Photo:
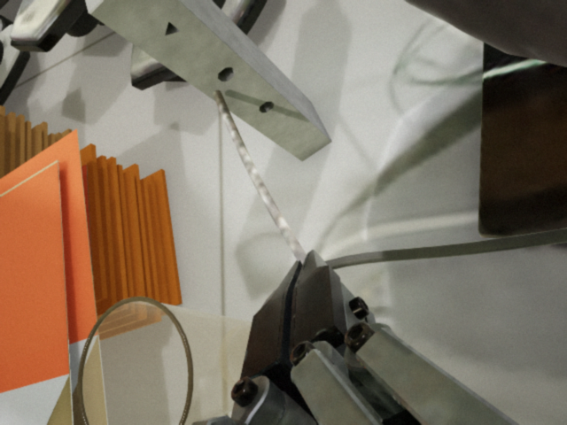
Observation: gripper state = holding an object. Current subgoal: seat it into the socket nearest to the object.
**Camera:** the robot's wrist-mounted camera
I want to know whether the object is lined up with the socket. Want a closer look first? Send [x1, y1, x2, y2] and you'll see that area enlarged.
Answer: [170, 30, 270, 130]
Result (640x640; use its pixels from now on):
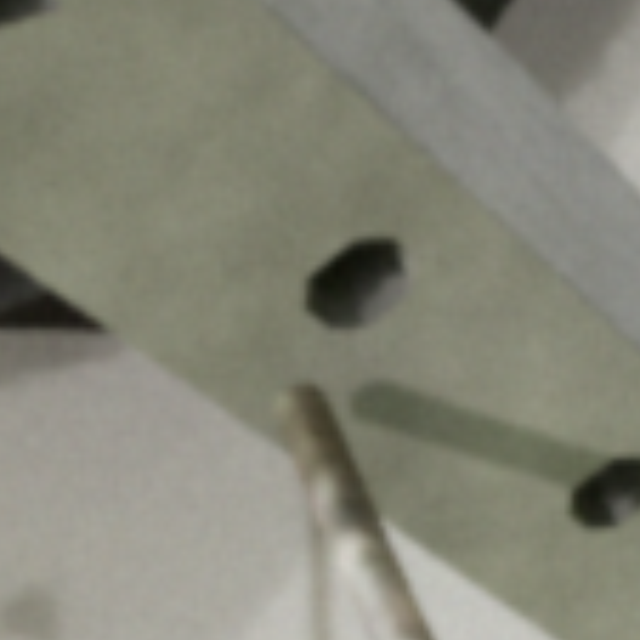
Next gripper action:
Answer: Tilt the object's tail end 5 degrees left and 2 degrees away from the camera, pivoting on its leading end. Move the object 7.1 mm right and 4.7 mm towards the camera. Then slide it straight in.
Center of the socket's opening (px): (361, 284)
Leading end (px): (297, 402)
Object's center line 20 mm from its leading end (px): (408, 606)
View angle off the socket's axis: 46 degrees
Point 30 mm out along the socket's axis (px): (506, 623)
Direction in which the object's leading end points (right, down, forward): [-0.43, -0.79, 0.44]
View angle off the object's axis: 45 degrees
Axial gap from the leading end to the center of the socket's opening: 3.0 mm
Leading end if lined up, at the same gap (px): (375, 316)
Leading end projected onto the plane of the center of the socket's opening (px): (284, 370)
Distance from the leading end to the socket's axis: 8.5 mm
